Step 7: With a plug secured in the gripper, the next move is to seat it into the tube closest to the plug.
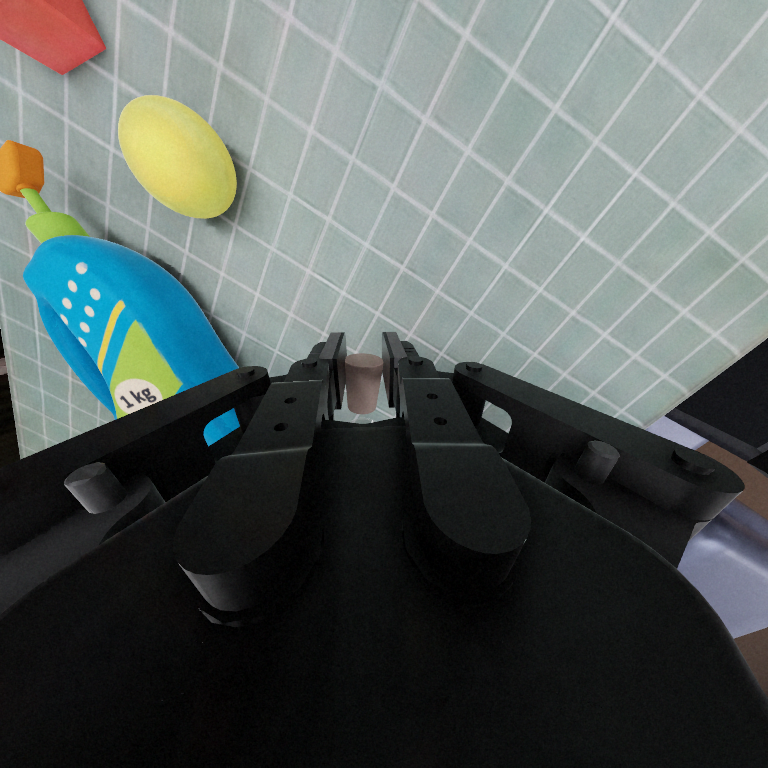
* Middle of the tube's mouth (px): (365, 426)
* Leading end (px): (361, 407)
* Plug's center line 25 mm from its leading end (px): (363, 364)
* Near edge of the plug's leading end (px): (360, 415)
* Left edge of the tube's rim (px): (351, 424)
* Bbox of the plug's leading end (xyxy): [347, 399, 376, 415]
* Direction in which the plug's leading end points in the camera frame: [-0.08, 0.90, 0.44]
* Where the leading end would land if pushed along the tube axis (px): (358, 431)
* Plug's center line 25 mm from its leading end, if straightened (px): (367, 364)

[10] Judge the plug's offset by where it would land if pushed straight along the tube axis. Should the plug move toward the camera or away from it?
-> away

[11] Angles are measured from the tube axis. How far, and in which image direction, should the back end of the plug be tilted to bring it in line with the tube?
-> 5° to the right

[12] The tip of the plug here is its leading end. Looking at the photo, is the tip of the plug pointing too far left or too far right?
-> It's pointing too far right.
